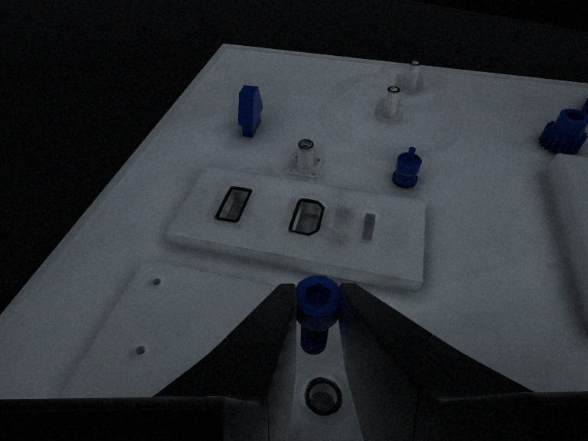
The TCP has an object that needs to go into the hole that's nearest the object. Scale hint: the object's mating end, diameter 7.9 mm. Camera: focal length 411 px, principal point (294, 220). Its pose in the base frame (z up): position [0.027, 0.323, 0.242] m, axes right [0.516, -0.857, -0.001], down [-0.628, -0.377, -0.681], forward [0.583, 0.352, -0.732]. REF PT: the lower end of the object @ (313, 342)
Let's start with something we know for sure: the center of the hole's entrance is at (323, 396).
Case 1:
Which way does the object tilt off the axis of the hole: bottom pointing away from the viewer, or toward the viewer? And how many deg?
2° away

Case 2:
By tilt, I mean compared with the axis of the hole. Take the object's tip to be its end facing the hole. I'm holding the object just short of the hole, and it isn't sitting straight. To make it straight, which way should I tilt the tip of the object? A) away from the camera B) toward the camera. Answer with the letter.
B

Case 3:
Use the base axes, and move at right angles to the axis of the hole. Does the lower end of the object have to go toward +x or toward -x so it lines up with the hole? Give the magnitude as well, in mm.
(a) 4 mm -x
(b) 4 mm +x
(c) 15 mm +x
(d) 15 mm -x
a

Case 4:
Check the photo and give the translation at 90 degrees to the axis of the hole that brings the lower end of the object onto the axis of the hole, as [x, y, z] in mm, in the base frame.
[-4.2, -7.0, 0.0]

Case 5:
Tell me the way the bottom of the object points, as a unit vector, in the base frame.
[0.02, 0.02, -1.00]

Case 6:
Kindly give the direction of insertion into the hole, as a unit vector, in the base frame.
[0.00, 0.00, -1.00]

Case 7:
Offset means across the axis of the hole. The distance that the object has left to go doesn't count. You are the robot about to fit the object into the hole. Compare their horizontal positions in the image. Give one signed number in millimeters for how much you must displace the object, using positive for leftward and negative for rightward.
-5 mm

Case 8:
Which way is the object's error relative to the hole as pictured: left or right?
Left

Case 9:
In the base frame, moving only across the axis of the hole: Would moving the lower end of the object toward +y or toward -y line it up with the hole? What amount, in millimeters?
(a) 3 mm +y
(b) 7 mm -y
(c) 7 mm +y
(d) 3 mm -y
b

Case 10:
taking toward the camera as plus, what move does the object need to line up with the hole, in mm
+7 mm

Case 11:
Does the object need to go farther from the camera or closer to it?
Closer to the camera, by 7 mm.
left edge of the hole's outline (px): (309, 394)
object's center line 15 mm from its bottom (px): (315, 319)
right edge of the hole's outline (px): (337, 398)
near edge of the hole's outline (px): (321, 410)
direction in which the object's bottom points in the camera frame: [-0.01, 0.66, 0.75]
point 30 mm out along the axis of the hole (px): (328, 357)
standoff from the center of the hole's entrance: 24 mm
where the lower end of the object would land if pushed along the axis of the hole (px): (311, 374)
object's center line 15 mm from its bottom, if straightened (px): (315, 317)
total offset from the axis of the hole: 8 mm
